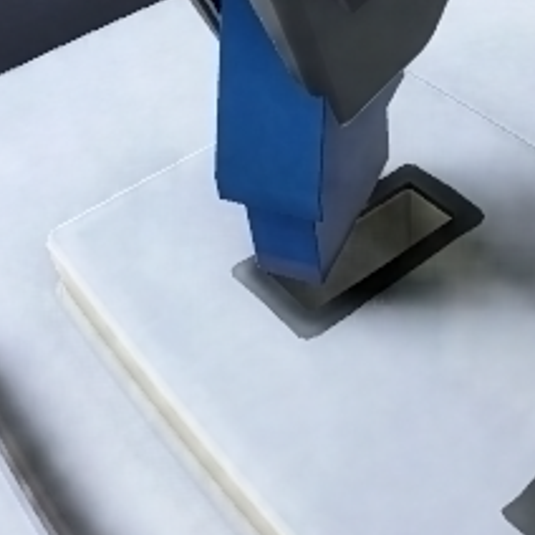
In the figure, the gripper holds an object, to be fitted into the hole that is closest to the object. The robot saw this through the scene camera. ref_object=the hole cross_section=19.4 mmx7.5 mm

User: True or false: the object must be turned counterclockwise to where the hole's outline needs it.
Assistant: False
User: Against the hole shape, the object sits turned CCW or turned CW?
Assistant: CCW
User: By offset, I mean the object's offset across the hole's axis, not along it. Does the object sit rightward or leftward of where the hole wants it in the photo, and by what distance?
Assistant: Leftward, 3 mm
